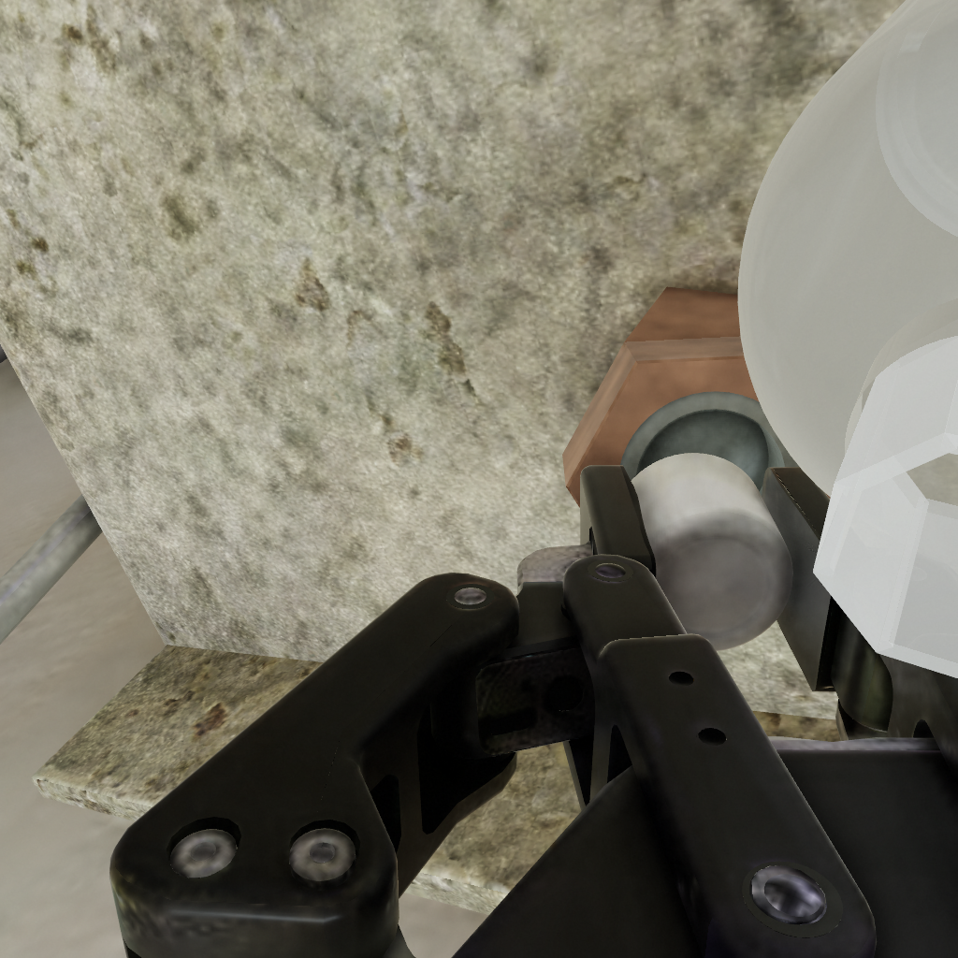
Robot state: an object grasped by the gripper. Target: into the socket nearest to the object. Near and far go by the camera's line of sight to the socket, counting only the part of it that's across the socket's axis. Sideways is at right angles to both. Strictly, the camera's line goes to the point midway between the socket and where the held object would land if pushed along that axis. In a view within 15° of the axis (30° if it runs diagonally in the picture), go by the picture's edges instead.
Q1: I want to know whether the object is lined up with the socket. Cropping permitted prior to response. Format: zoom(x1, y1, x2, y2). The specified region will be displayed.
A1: zoom(470, 190, 920, 640)
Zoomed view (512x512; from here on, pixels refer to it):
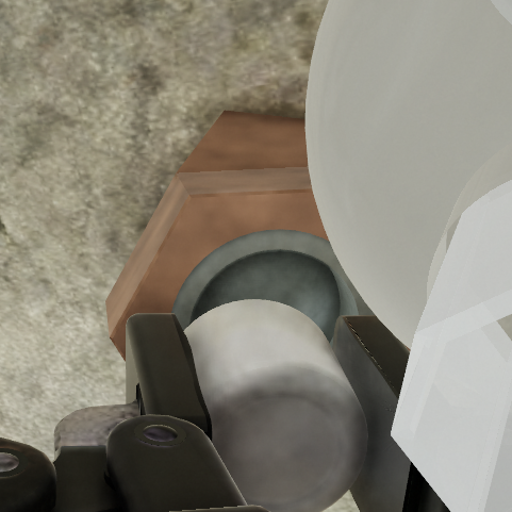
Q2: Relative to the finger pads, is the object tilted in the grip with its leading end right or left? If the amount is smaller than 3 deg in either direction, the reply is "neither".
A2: neither
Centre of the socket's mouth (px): (273, 331)
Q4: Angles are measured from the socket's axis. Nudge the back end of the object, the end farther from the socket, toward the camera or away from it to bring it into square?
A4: Toward the camera
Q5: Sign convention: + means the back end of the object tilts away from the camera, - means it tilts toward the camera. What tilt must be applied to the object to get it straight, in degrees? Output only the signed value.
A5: -6
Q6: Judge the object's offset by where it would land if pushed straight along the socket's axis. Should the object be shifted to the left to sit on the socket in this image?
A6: No
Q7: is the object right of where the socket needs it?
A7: no
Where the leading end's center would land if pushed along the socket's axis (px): (228, 334)
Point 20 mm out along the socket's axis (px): (295, 367)
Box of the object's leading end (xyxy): [164, 298, 333, 450]
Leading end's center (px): (248, 376)
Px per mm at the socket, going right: 5.8
